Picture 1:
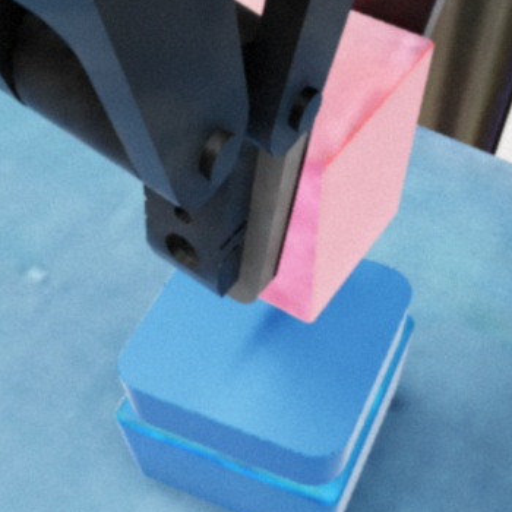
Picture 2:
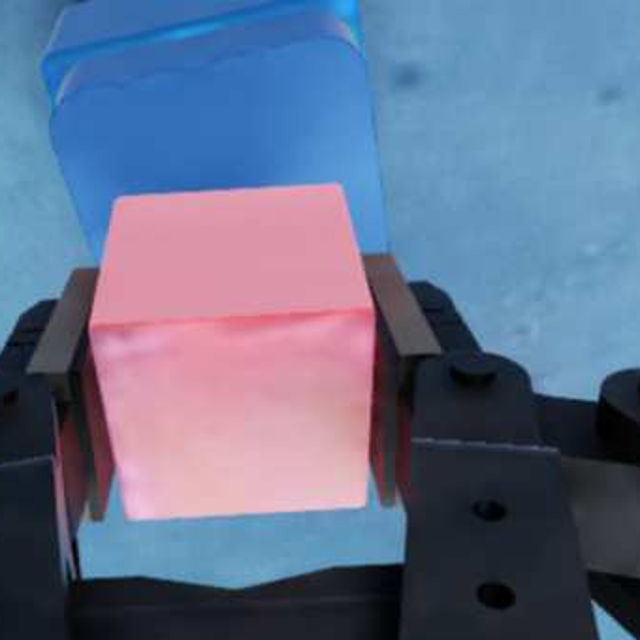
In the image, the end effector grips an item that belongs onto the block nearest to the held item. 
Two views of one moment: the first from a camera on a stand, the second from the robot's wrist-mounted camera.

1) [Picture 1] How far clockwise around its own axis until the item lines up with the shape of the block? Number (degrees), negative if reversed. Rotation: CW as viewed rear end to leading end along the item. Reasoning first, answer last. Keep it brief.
Across its leading end, its midline runs from (210,197) to (356,267)
Matched to the block, that would run from (204,205) to (362,258)
So it's rolled about 9° clockwise
Final answer: -9

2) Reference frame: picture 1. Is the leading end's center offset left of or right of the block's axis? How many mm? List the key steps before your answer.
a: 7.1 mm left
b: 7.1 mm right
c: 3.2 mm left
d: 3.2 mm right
Leading end at (281,231), block at (268,324)
Gap along the axis ≈ 32.2 mm
Pushed straight on, it lands at (281,327)
Its miss has a component of 12.9 px right
Scale that way ≈ 3.99 px/mm
Offset = 12.9 / 3.99 = 3.2 mm
Final answer: d

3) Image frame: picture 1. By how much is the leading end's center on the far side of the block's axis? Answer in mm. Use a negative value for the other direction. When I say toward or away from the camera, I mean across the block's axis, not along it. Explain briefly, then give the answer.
Picture 1: leading end at (281,231), block at (268,324)
Picture 2: leading end at (234,284), block at (232,210)
Let g be the gap along the axis, d the offset away from picture 1's camera, and s the offset to the right in picture 1
s ≈ 3.2 mm
In picture 1 it looks 18.6 mm out along the axis: 0.61 g + 0.79 d - 0.01 s = 18.6
In picture 2 it looks -0.7 mm across the axis (right is positive): -0.85 d - 0.53 s = -0.7
Solving: g = 32.1 mm, d = -1.2 mm
Final answer: -1.2

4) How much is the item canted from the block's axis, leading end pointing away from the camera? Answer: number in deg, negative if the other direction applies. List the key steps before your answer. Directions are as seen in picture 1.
If it were straight, the item would be seen about 45° from end-on
It's seen about 46° from end-on
Its rear end leans 46 - 45 = 1° farther from the camera, so its leading end points closer to the camera
Final answer: -1

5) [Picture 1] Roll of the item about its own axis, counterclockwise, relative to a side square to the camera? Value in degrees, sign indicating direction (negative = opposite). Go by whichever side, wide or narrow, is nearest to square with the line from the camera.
-31
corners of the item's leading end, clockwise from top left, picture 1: (256,150), (398,213), (311,326), (160,250)
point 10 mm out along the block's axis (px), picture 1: (268,297)
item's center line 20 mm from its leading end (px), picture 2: (237,356)
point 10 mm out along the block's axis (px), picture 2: (234,235)
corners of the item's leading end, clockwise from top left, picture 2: (114,194), (342,180), (339,361), (142,372)
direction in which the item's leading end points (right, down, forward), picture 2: [-0.03, -0.59, 0.81]
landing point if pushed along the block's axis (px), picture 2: (227,195)

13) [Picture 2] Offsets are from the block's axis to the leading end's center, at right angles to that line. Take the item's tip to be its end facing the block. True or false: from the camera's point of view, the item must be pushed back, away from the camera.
True
